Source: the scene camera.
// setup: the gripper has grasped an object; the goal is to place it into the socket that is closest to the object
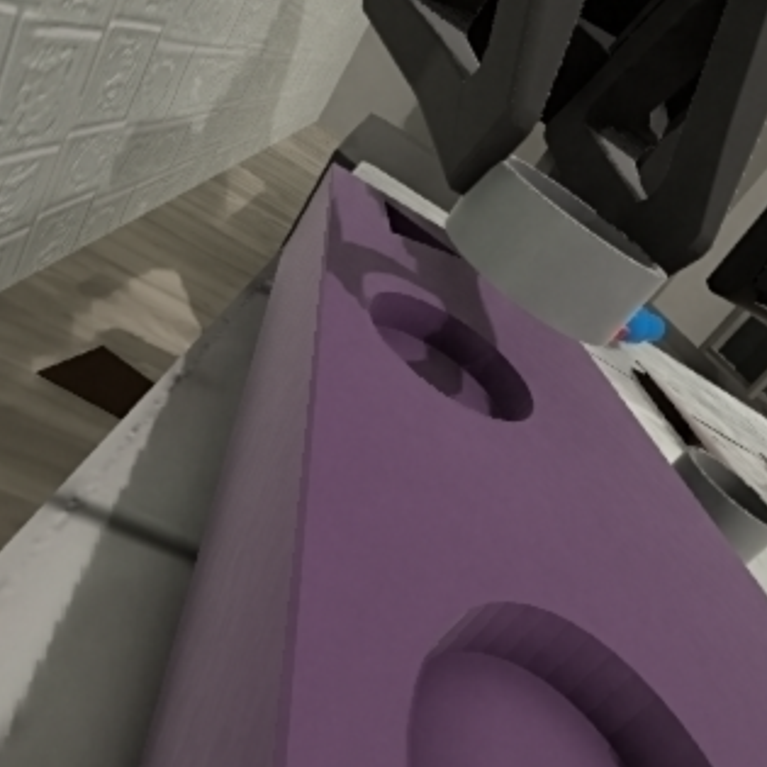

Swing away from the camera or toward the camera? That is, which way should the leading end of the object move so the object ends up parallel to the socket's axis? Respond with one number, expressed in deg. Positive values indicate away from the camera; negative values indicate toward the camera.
-4

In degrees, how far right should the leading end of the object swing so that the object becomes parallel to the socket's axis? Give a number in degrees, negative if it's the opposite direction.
1

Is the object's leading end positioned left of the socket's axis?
No

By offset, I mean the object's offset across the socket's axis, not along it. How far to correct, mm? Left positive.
2.2 mm

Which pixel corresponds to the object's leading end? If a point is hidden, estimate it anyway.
(528, 277)

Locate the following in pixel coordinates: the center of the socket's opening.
(453, 351)

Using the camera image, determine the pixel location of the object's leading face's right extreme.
(609, 338)

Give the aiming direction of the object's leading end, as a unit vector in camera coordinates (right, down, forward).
[-0.55, 0.74, 0.39]

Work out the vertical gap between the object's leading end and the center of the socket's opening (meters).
0.0147 m

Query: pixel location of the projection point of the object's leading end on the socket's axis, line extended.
(514, 268)

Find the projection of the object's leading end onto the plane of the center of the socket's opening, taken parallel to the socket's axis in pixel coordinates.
(467, 359)

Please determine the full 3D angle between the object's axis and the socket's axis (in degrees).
4 degrees
